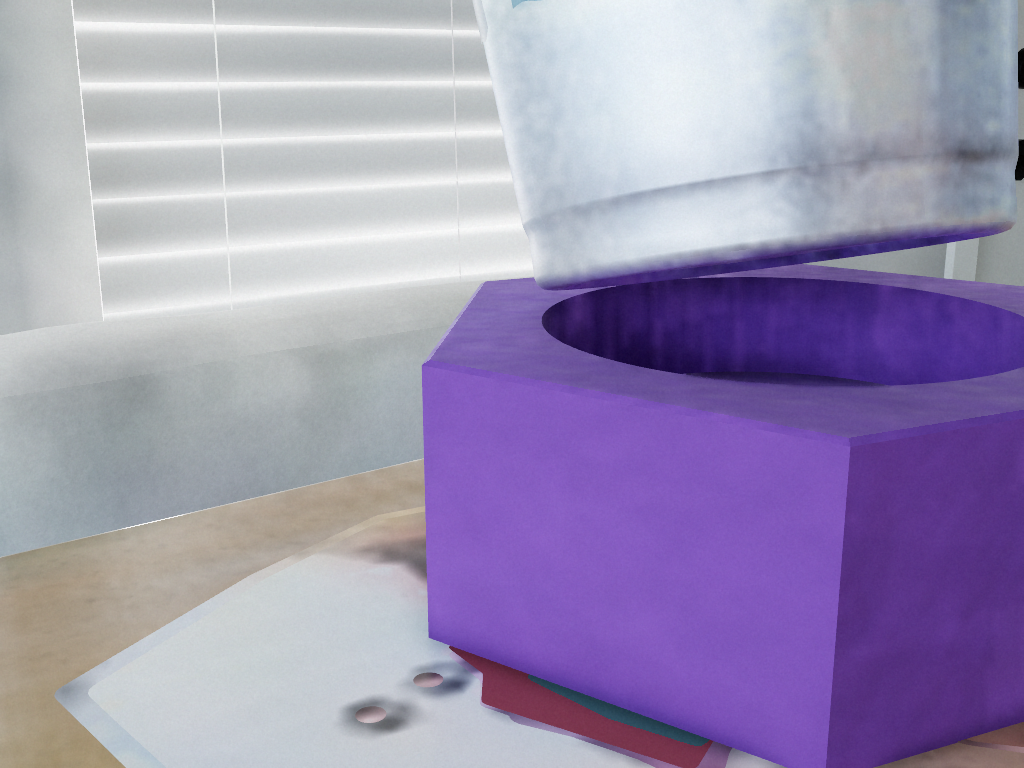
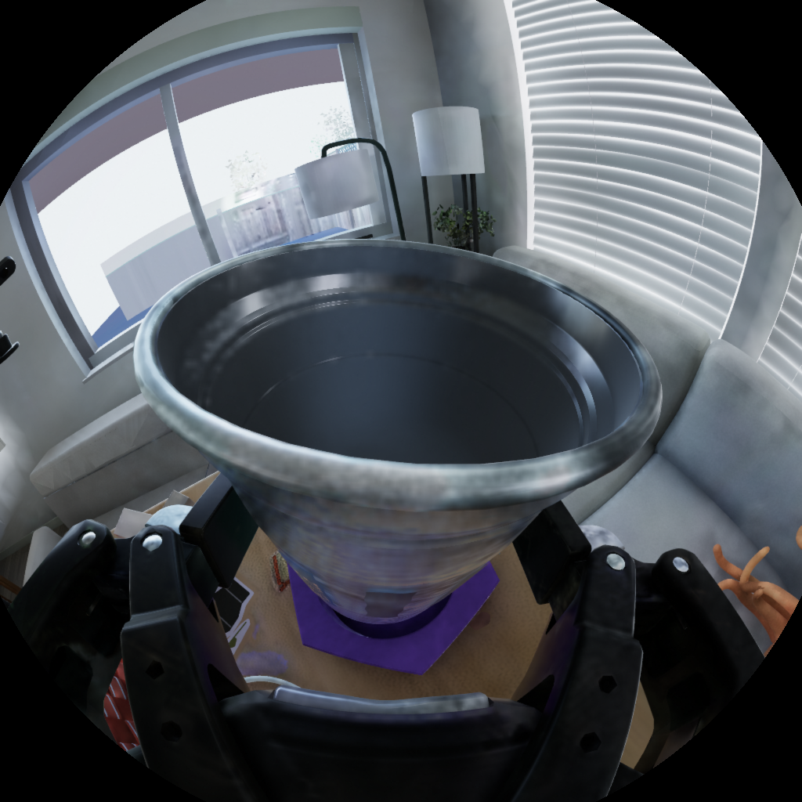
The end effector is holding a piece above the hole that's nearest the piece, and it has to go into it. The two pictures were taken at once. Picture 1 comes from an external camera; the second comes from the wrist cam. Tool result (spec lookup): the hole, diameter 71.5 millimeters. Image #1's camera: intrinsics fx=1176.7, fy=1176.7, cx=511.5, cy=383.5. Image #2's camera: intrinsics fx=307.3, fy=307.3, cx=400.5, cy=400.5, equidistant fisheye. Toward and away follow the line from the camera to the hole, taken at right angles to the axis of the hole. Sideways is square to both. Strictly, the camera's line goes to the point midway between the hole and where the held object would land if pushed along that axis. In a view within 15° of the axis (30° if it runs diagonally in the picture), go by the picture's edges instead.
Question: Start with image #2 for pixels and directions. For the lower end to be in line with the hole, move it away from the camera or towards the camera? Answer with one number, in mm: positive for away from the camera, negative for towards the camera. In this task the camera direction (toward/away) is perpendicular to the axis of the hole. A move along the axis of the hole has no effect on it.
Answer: -2.9
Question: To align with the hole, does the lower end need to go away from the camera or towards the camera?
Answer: towards
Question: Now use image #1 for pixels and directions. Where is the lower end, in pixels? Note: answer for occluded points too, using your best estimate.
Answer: (767, 263)
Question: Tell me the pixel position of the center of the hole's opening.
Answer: (785, 320)
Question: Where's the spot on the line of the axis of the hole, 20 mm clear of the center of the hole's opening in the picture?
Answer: (794, 183)
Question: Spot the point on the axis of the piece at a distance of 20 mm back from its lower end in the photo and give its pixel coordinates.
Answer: (751, 124)
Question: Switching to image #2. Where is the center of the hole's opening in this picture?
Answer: (382, 567)
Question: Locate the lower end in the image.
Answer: (378, 556)
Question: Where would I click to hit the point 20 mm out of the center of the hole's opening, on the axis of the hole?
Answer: (373, 555)
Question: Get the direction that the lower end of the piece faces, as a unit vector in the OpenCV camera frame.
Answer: [-0.09, 0.79, 0.61]
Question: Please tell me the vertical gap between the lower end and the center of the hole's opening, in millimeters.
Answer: 8.6
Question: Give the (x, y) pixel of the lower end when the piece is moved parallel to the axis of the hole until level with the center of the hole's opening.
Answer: (382, 561)
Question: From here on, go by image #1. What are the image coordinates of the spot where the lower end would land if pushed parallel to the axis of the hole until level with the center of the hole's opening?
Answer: (763, 321)
